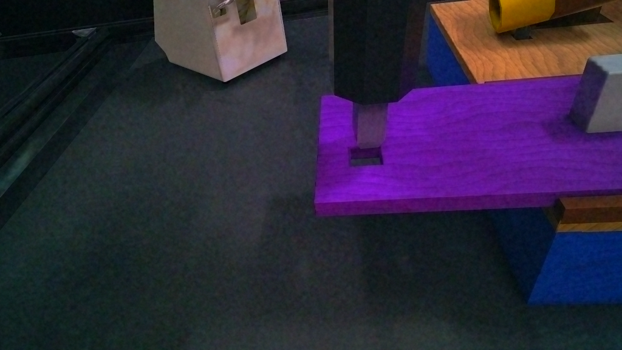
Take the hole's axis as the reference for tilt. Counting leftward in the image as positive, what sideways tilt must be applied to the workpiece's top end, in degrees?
4°
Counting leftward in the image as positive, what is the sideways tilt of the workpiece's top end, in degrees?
-4°
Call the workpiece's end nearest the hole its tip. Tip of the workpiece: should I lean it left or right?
Right.
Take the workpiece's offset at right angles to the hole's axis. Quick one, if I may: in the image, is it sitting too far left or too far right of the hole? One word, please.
right
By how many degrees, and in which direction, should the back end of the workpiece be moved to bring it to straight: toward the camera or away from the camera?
2°, away from the camera
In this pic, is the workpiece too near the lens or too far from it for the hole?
Too far
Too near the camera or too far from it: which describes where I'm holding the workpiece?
Too far from it.
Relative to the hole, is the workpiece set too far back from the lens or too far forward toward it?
Too far back from the lens, 2.8 mm.
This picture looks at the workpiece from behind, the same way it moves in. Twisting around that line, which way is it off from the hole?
Counterclockwise.
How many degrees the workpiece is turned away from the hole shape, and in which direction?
9° counterclockwise
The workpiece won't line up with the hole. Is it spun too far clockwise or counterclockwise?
It's spun 9° too far counterclockwise.
